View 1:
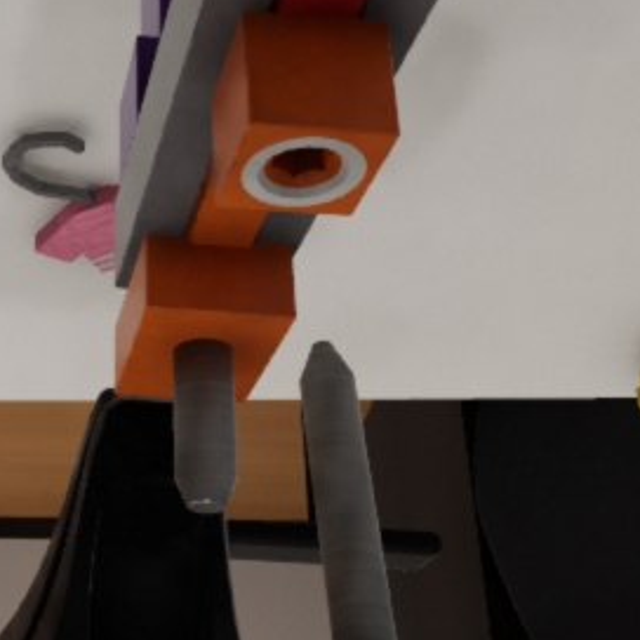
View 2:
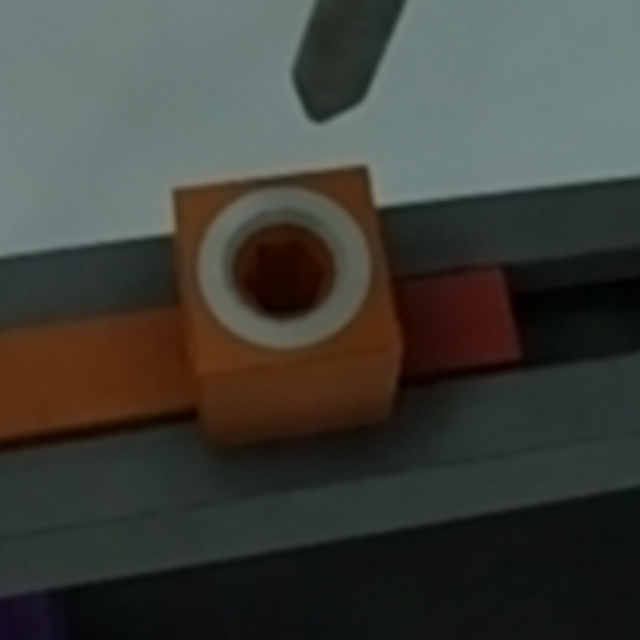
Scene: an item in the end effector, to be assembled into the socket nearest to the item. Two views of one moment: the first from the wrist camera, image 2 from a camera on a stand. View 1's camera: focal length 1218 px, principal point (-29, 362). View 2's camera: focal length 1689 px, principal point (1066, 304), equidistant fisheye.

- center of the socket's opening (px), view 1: (303, 173)
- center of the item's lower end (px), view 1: (321, 344)
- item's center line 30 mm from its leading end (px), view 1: (356, 589)
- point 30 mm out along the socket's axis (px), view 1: (319, 394)
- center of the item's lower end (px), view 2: (317, 113)
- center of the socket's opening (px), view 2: (284, 265)
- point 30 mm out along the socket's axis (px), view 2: (294, 76)
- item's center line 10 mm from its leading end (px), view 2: (346, 37)
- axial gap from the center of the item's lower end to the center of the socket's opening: 24.6 mm
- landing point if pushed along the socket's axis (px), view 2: (305, 263)
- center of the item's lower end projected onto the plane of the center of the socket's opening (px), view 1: (308, 164)

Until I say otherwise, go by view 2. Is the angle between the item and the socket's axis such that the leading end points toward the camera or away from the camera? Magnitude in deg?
toward, 2°

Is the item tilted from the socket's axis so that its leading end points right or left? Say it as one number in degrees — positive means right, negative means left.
-9

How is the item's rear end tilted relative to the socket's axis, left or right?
right

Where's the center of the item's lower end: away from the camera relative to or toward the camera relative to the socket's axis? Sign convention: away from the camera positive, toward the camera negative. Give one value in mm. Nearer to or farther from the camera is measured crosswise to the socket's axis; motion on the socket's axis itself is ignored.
0.3

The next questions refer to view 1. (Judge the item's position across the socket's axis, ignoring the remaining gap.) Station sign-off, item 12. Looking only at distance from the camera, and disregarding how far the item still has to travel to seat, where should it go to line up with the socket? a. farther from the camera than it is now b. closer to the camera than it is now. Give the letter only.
a
